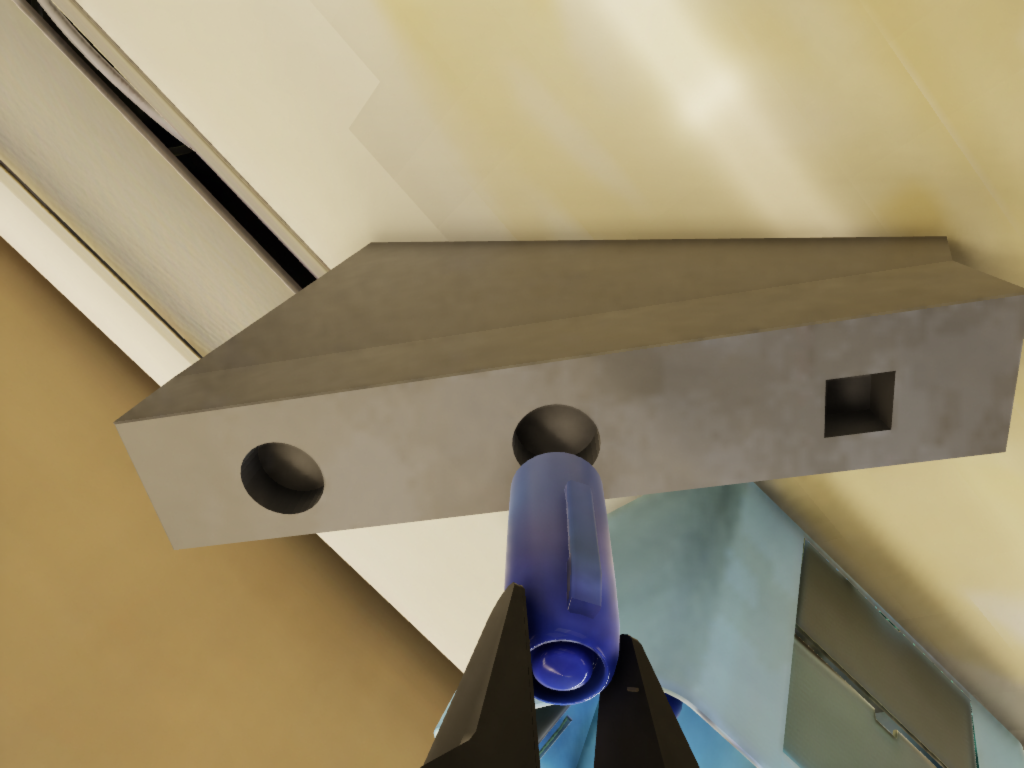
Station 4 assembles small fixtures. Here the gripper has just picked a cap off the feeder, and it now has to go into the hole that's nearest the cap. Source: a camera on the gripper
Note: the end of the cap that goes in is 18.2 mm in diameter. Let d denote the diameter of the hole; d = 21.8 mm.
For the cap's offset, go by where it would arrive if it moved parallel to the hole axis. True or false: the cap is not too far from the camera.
True
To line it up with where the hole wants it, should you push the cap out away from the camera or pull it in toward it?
Push out
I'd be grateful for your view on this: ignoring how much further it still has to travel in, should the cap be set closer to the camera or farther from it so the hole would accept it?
farther
